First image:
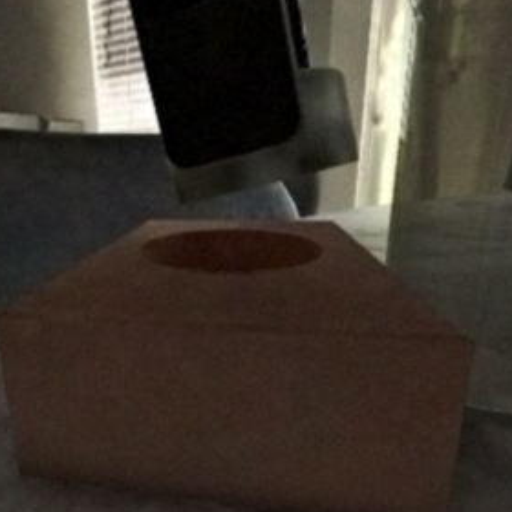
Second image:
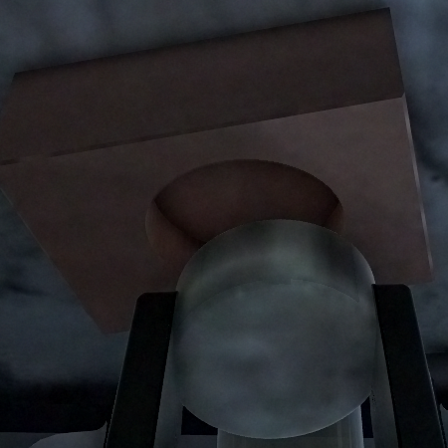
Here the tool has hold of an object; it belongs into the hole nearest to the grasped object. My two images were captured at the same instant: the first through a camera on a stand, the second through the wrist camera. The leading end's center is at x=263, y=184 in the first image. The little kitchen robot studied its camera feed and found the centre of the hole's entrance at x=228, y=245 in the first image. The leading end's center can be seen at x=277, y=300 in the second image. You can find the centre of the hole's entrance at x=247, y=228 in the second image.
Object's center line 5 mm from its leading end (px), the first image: x=258, y=160
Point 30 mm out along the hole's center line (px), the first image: x=228, y=91
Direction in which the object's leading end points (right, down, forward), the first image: [0.24, 0.96, 0.14]
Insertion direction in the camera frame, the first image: [0.03, 0.97, 0.25]
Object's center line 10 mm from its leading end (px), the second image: x=277, y=338
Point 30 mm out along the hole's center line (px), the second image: x=243, y=371
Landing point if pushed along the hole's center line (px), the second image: x=276, y=247
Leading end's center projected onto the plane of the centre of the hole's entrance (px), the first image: x=262, y=242
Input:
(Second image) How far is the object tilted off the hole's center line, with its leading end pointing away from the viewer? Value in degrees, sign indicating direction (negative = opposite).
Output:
14
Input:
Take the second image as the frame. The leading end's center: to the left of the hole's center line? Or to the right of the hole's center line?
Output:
Right
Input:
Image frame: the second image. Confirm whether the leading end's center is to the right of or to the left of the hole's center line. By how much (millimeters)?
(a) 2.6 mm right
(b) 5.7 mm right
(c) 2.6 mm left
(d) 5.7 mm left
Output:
b
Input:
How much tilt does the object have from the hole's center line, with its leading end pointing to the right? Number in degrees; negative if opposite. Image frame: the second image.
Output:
0
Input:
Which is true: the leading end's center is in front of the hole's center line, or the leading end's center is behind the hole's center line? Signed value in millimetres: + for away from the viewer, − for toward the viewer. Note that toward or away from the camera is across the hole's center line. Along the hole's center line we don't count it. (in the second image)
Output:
5.7
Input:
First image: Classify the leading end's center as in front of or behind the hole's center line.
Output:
Behind
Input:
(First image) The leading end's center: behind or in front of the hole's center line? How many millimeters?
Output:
3.9 mm behind
